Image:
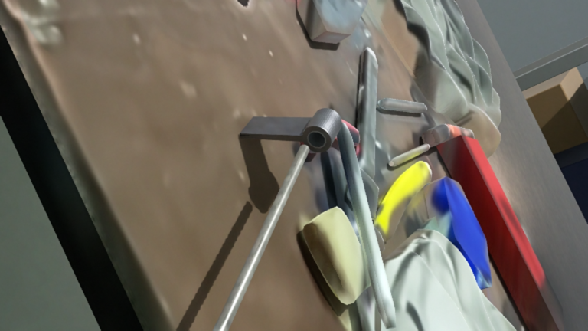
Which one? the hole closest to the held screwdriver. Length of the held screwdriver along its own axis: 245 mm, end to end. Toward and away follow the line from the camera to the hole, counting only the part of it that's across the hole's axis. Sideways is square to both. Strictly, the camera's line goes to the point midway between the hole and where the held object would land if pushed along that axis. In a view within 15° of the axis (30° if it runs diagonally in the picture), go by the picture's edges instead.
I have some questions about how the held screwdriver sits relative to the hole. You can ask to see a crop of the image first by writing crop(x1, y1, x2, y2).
crop(260, 100, 360, 200)
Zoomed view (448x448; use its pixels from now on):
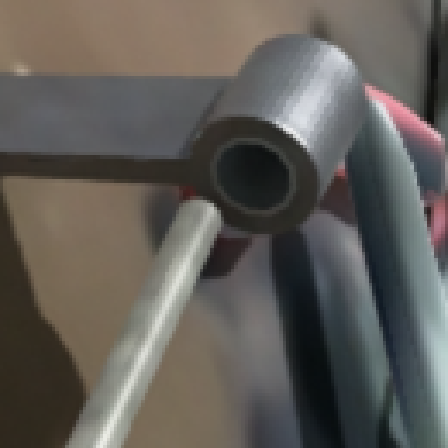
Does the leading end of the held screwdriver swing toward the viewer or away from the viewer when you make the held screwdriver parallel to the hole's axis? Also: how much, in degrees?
0 degrees
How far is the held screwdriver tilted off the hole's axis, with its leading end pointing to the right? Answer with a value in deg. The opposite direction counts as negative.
-4
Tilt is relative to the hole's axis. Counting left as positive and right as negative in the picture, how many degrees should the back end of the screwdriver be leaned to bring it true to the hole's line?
4°
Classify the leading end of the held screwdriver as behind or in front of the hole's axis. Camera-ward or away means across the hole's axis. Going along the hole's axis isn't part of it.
Behind
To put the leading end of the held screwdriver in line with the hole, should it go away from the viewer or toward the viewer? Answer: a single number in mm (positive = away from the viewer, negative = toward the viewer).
-2.6
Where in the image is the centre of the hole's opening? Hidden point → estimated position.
[253, 176]
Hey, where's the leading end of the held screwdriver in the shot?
[199, 218]
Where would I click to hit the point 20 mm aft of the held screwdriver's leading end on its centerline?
[151, 321]
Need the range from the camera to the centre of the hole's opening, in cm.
31.7 cm
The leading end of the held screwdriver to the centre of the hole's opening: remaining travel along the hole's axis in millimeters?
8.5 mm
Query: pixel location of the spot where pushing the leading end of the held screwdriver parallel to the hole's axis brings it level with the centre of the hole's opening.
[223, 180]
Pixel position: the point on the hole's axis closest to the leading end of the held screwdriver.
[230, 214]
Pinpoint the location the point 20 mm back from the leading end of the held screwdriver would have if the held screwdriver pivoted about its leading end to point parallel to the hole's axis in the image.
[139, 314]
